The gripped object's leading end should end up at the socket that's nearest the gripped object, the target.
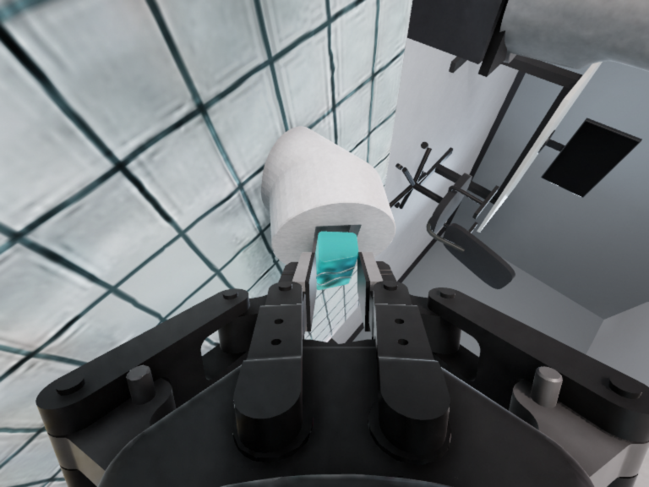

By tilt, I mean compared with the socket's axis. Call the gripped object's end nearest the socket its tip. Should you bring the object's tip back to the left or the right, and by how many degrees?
The left, 5°
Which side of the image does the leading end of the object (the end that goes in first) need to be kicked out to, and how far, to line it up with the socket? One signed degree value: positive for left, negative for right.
5°
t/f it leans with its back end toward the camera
true
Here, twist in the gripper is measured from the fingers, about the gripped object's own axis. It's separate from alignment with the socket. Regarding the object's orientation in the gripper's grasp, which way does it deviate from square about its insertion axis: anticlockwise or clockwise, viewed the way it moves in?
Clockwise
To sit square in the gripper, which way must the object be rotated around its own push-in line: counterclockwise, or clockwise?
It must be rotated counterclockwise, by 8 degrees.
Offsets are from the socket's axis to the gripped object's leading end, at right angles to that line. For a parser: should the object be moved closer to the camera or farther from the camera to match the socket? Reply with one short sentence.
It should be moved closer to the camera.
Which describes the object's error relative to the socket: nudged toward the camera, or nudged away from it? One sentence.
It's nudged away from the camera.
